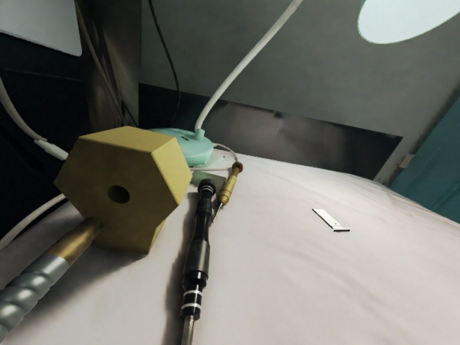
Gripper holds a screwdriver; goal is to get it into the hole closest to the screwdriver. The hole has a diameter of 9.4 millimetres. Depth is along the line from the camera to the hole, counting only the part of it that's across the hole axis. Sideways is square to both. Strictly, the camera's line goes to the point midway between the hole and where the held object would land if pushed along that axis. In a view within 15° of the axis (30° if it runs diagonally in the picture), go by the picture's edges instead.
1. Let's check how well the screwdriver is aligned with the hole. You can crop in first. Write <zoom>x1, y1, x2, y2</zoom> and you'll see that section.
<zoom>20, 170, 170, 320</zoom>
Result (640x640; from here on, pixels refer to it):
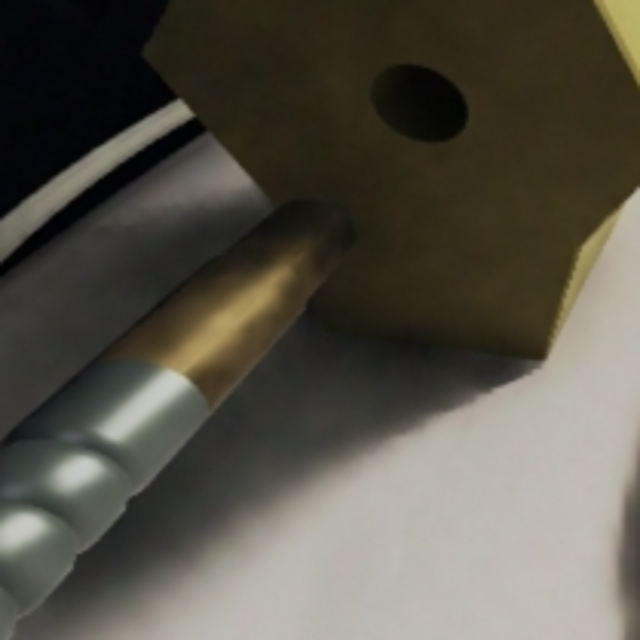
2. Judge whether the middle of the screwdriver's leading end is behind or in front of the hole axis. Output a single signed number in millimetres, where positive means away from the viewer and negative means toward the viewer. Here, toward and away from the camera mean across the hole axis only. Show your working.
Leading end at (325, 219), hole at (419, 104)
Gap along the axis ≈ 8.2 mm
Pushed straight in, it lands at (384, 164)
Its miss has a component of 71.5 px away from the viewer
Scale that way ≈ 7.57 px/mm
Offset = 71.5 / 7.57 = 9.4 mm
Answer: 9.4
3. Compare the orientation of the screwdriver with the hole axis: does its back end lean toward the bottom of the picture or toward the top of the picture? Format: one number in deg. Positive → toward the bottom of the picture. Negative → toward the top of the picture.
2
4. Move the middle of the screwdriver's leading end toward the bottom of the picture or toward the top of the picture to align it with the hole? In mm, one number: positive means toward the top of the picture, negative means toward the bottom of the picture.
2.1
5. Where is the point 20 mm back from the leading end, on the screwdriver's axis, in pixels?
(113, 427)
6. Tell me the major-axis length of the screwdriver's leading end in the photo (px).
86 px
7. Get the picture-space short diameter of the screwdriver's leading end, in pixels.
54 px
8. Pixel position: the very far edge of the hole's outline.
(392, 129)
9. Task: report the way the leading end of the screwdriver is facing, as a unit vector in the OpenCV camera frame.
[-0.08, -0.42, 0.91]
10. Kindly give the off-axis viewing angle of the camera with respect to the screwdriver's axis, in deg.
52°
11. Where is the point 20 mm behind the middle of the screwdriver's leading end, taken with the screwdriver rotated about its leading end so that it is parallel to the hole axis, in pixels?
(97, 428)
